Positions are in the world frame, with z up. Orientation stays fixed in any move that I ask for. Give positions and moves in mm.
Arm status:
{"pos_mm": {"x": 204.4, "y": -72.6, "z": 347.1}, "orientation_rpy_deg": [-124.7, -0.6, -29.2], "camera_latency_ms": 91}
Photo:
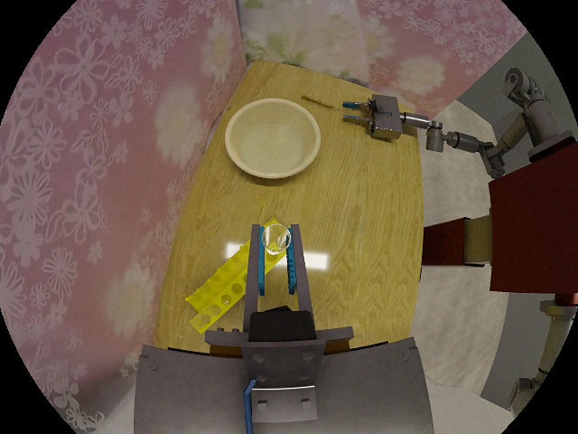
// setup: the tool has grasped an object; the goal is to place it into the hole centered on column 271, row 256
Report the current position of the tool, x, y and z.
{"x": 204.4, "y": -72.6, "z": 347.1}

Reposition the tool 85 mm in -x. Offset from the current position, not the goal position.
{"x": -85.0, "y": 0.0, "z": 0.0}
